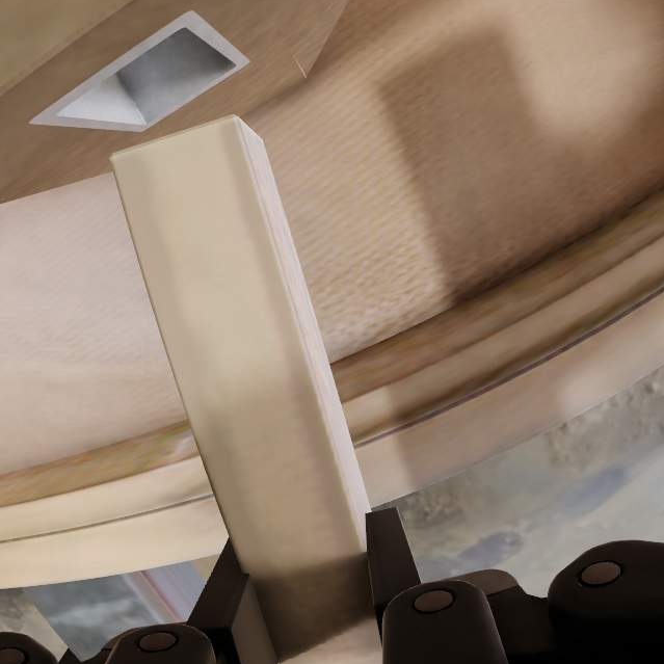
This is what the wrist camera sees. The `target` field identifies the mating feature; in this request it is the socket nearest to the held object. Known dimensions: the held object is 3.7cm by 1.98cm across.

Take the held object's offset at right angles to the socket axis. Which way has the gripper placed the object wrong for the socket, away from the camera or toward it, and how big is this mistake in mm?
Away from the camera, 3.4 mm.
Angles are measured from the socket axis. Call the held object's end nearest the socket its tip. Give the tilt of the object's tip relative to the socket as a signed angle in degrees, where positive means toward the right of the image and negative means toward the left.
+14°
